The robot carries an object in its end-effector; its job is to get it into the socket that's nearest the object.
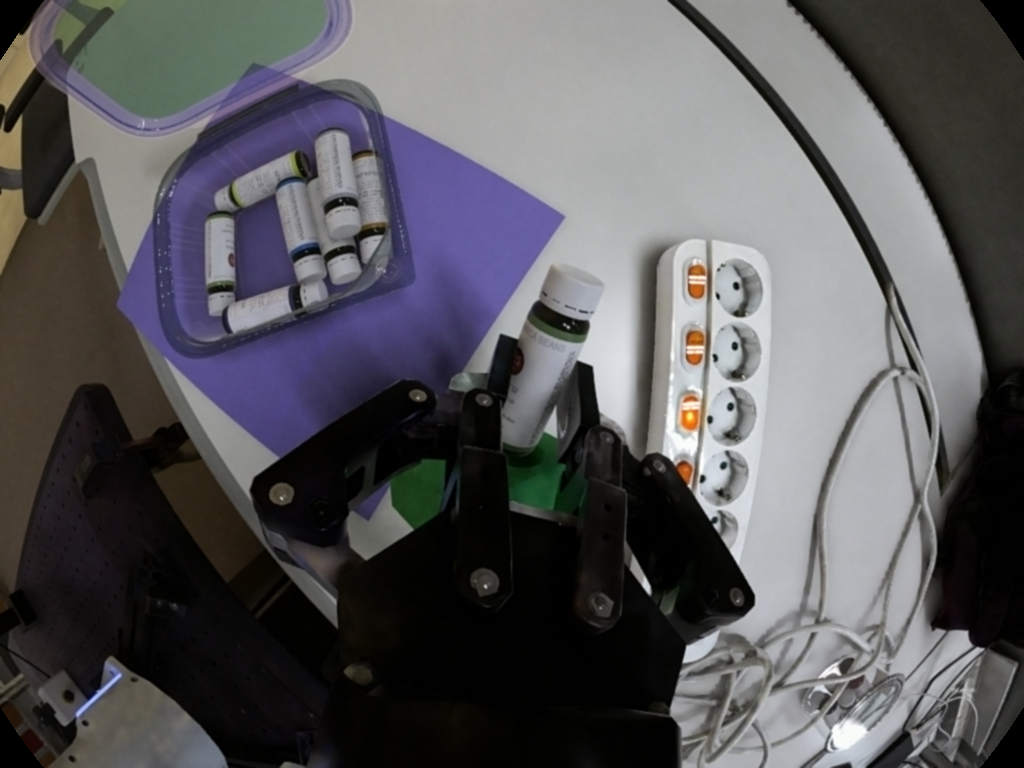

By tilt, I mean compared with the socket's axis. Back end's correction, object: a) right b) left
b
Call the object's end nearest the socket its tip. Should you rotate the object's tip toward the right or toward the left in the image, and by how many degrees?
Toward the right, 15°
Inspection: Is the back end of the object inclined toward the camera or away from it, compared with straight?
The back end is inclined 9° toward the camera.
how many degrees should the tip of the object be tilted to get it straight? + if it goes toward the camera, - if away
+9°
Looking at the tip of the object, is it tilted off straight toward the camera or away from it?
Away
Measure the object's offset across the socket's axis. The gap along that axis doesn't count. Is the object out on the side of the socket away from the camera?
No
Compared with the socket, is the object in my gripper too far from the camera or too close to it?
It's too close to the camera.
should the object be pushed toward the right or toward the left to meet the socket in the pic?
toward the right
